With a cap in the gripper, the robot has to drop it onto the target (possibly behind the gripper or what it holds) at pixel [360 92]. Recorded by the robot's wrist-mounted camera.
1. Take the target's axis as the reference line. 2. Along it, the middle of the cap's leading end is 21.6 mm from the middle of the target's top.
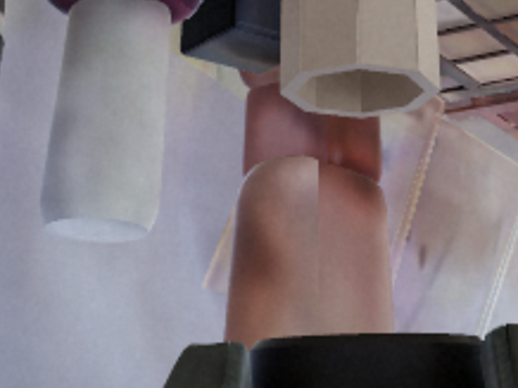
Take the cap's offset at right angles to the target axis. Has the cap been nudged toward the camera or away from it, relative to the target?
Toward it
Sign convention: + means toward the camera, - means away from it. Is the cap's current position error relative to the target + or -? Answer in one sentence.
The error is +.
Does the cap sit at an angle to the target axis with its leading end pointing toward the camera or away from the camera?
toward
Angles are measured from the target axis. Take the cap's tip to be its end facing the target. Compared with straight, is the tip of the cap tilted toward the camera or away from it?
The tip is tilted 6° toward the camera.
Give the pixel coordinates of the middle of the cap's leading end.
(368, 339)
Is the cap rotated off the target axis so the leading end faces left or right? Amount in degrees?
left, 1°
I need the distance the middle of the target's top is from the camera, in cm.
12.0 cm
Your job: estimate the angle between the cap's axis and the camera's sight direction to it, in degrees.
87°
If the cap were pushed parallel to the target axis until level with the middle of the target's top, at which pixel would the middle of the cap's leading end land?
(363, 80)
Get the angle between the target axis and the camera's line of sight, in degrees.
71°
